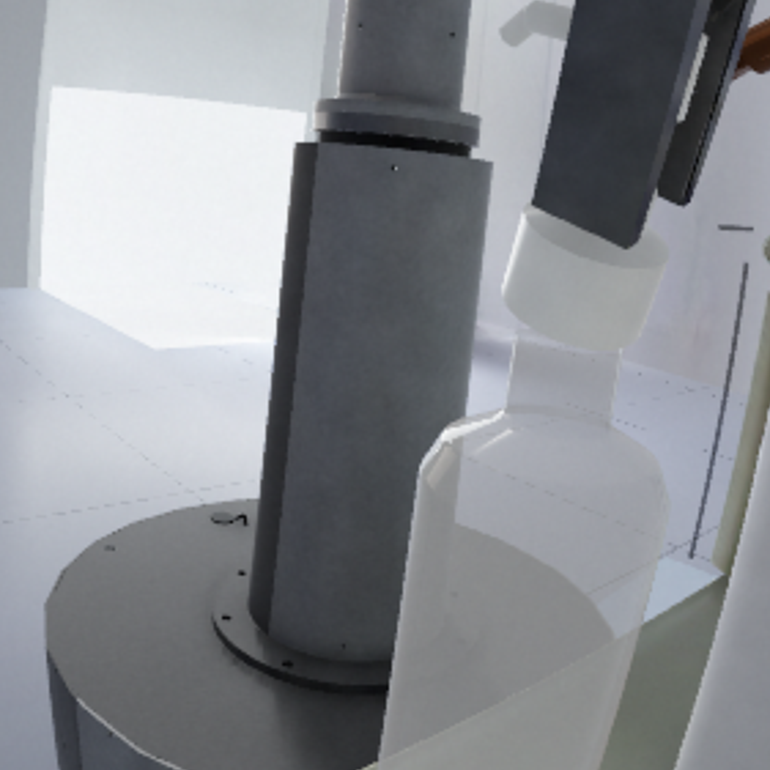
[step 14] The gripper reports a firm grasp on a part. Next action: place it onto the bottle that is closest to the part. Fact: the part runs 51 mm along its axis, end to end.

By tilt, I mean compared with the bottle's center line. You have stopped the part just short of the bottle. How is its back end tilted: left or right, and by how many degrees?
Right, 7°
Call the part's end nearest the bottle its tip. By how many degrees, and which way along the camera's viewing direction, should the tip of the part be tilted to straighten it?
19° toward the camera
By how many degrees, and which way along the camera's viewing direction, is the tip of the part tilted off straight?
19° away from the camera
